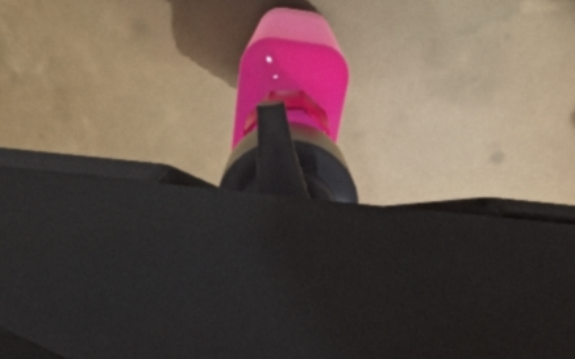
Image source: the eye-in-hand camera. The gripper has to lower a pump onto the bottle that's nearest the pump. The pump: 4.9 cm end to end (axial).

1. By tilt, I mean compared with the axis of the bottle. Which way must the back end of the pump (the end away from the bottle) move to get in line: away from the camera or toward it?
Away from the camera
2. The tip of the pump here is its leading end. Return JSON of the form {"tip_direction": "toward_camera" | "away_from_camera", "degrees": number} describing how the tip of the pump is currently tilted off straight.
{"tip_direction": "away_from_camera", "degrees": 5.9}
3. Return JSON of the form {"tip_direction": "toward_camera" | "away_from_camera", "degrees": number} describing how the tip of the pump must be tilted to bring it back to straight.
{"tip_direction": "toward_camera", "degrees": 5.9}
